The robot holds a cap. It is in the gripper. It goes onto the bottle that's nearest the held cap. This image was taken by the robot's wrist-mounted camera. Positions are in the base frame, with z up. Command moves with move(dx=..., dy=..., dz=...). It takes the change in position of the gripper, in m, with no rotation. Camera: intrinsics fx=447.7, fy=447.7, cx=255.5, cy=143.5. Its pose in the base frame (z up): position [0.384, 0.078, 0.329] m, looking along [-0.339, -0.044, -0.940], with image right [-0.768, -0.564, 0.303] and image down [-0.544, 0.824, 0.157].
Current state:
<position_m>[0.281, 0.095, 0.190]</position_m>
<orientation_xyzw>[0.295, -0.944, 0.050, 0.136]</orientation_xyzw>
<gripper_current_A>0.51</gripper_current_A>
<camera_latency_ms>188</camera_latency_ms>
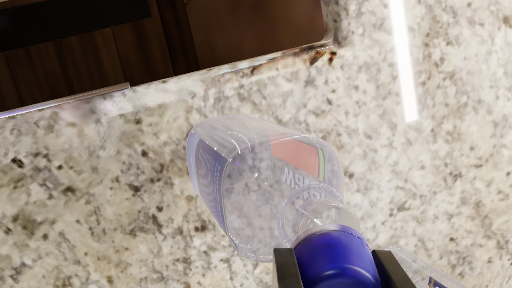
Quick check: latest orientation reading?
[0.295, -0.944, 0.050, 0.136]

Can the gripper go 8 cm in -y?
move(dx=0.000, dy=-0.080, dz=0.000)

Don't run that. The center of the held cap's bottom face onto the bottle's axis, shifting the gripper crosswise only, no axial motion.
move(dx=-0.003, dy=-0.007, dz=0.000)
